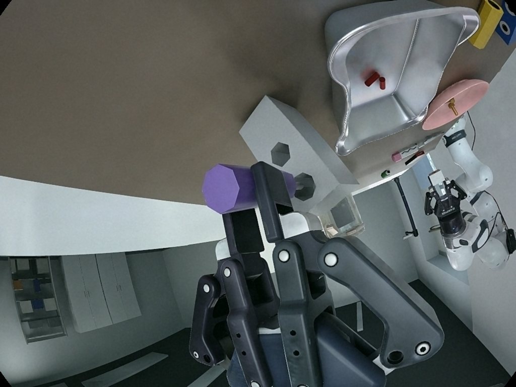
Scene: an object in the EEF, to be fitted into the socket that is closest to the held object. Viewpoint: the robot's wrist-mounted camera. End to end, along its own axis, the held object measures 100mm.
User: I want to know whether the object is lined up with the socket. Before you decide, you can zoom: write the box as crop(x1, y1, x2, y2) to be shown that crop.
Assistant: crop(250, 110, 350, 210)
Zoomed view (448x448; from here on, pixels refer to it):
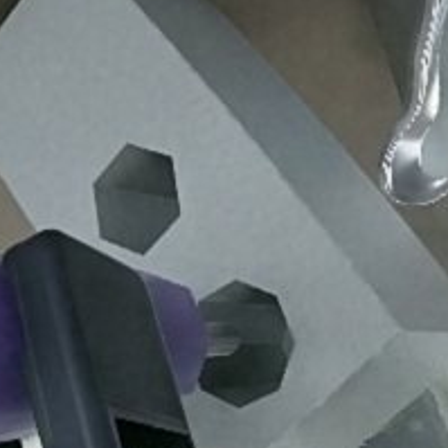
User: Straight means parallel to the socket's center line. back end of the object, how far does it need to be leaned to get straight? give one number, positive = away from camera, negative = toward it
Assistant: +12°
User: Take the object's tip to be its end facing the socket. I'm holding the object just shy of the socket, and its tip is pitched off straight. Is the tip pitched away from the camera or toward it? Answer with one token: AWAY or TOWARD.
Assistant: AWAY
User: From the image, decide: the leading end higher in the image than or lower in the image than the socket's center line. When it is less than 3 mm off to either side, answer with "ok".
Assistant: ok
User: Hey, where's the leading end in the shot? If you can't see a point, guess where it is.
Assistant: [226, 338]
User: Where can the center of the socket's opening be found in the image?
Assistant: [238, 343]
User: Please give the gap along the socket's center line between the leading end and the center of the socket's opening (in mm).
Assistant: 3 mm
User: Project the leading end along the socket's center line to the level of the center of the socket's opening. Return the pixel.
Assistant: [235, 338]
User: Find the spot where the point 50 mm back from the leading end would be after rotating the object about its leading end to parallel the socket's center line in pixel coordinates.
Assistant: [42, 339]
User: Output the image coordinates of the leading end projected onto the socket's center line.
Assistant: [228, 344]
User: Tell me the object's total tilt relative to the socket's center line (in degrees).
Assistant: 12 deg
